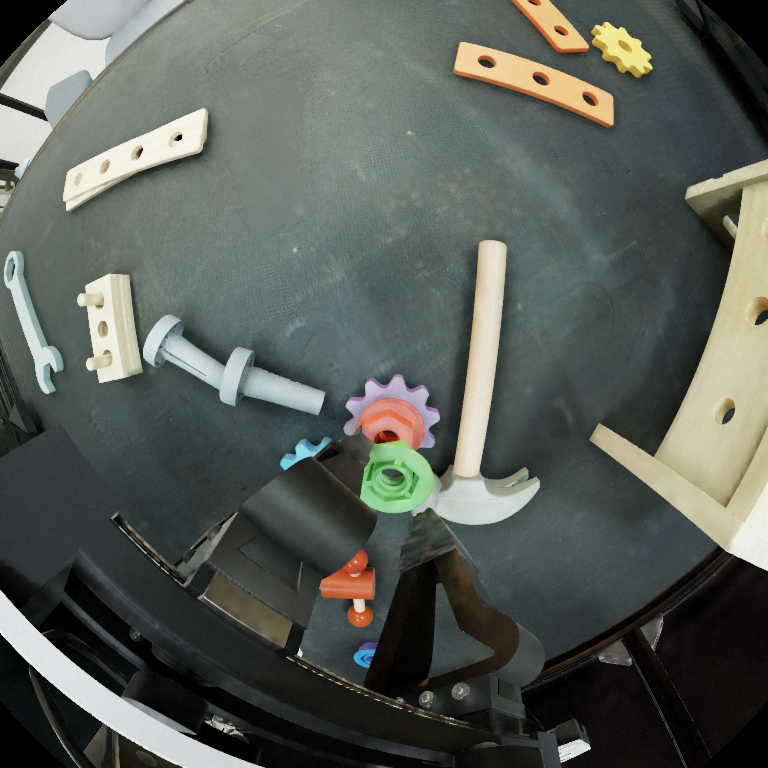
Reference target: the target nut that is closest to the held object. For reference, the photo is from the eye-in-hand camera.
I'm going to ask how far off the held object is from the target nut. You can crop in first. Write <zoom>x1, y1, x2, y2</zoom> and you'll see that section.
<zoom>320, 380, 440, 500</zoom>
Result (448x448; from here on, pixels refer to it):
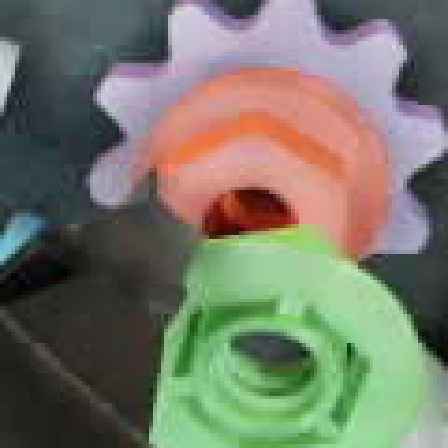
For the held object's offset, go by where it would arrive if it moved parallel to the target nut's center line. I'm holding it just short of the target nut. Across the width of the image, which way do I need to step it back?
To the left.
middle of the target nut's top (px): (250,234)
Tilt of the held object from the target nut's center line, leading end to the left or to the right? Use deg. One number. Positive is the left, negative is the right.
-3
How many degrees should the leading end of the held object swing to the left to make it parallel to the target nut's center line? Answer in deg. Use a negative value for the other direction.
3
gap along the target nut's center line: 17.0 mm
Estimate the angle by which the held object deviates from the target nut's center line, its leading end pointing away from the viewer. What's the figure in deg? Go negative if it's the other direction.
-7
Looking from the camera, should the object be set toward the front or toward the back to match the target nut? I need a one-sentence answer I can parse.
It should be set toward the front.
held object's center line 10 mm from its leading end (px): (268,368)
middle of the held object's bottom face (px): (275,320)
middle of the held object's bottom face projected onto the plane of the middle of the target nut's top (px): (279,263)
